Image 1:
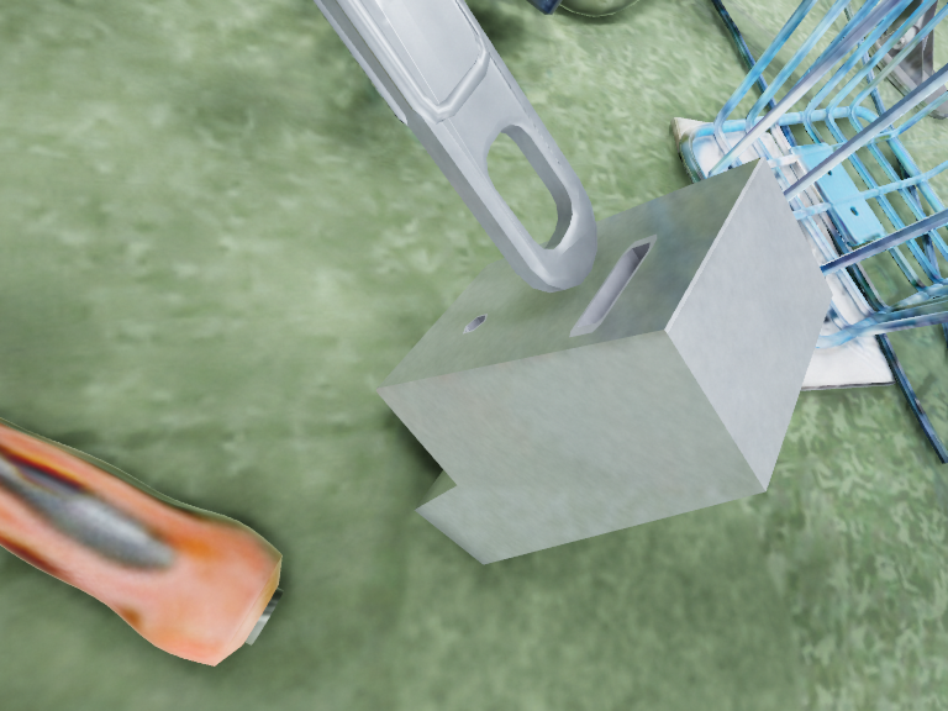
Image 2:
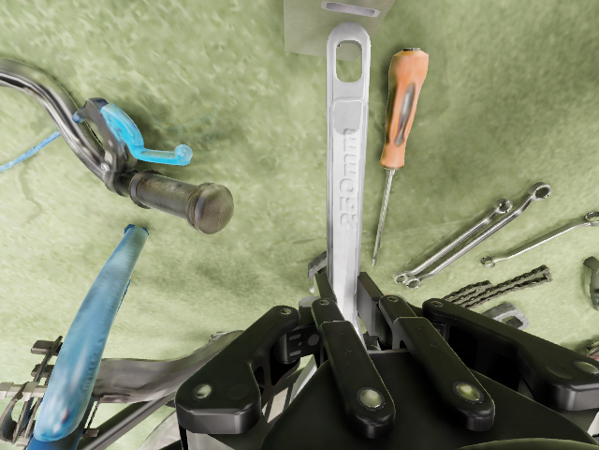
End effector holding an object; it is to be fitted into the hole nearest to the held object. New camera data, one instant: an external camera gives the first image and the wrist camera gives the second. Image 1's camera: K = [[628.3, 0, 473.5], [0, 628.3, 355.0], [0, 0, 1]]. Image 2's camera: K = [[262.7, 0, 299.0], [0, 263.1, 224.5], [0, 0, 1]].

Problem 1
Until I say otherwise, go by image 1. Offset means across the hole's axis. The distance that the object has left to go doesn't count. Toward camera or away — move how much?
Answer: 2 mm toward the camera.
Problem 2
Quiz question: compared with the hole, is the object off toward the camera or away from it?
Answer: Away from it
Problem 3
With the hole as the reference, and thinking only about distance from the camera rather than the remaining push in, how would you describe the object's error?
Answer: Further from the camera than the target
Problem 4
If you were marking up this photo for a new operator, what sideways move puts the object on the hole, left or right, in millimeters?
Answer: Right, 4 mm
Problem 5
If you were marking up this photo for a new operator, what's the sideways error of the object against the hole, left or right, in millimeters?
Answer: Left, 4 mm
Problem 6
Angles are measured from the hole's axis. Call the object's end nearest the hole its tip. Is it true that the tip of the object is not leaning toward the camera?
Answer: Yes
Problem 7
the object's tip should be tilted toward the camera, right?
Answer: yes
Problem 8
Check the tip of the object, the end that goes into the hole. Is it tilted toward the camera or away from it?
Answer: Away from it
